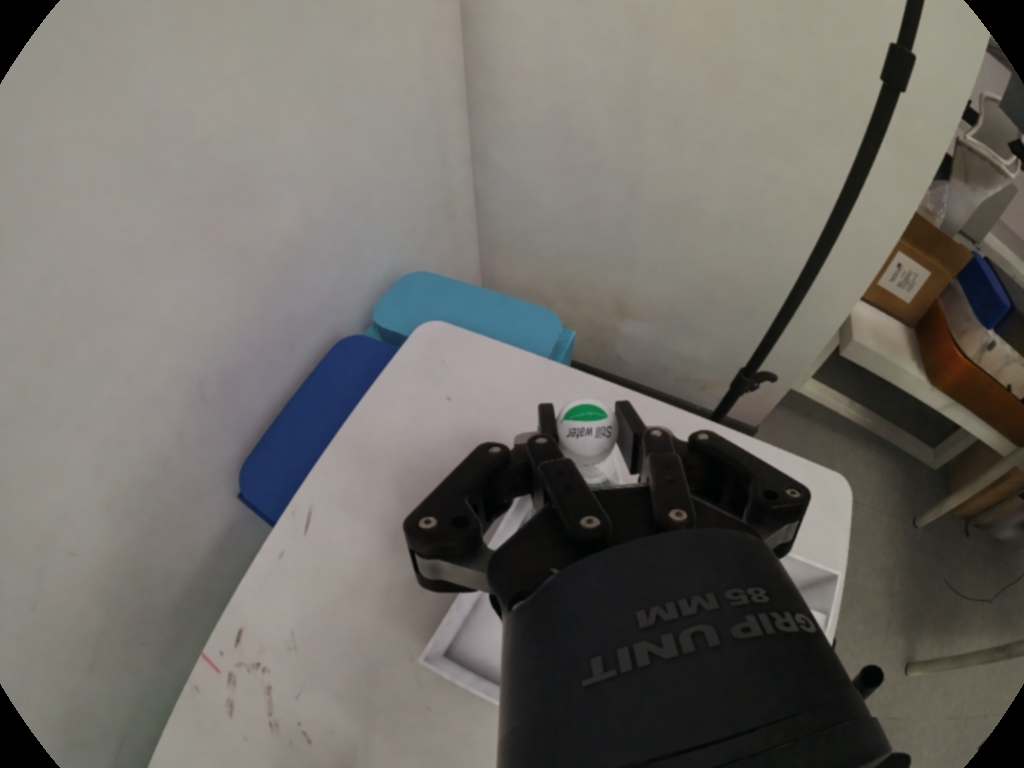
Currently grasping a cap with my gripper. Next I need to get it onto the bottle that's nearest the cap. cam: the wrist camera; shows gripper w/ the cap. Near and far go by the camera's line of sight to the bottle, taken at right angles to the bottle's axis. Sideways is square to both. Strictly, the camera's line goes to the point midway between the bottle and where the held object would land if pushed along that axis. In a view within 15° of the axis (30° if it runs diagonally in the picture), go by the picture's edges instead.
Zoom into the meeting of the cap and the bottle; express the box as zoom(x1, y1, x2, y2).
zoom(520, 390, 640, 510)
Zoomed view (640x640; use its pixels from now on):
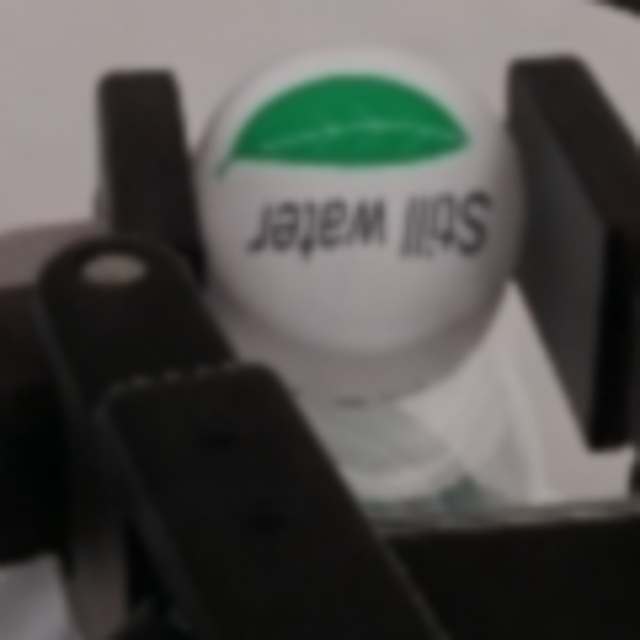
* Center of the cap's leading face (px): (342, 252)
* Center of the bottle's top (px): (399, 288)
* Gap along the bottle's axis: 4 mm
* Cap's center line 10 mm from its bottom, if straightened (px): (357, 204)
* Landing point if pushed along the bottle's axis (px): (336, 271)

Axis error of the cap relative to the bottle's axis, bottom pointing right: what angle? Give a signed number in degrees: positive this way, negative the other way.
0

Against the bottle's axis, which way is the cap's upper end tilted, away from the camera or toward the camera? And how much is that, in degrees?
Toward, 6°

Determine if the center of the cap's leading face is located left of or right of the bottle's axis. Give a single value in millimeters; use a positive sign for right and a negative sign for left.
-6

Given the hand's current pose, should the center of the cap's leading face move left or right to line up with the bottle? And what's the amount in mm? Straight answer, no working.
Right, 6 mm
